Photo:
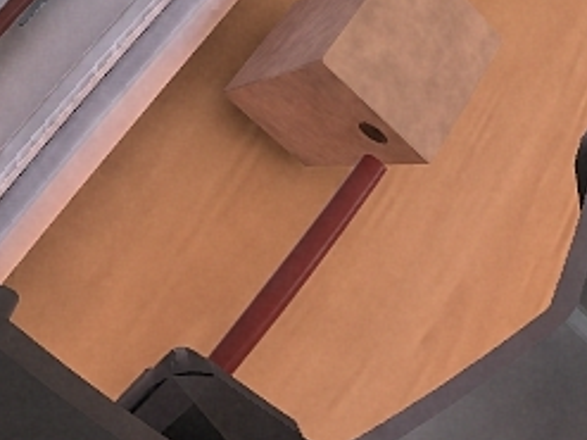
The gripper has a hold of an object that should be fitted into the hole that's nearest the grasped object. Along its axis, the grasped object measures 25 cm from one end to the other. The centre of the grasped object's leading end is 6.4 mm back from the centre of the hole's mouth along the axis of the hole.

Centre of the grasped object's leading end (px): [375, 162]
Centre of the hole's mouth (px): [373, 133]
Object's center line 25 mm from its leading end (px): [309, 252]
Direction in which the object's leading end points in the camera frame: [0.61, -0.72, 0.34]
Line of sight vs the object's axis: 71.3°
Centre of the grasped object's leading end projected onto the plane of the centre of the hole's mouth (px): [389, 140]
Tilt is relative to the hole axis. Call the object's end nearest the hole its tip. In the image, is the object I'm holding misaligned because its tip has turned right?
Yes
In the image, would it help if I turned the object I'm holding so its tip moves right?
No
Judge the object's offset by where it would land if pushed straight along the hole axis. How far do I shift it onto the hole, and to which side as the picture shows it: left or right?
4 mm to the left
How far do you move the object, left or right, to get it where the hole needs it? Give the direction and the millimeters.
4 mm left
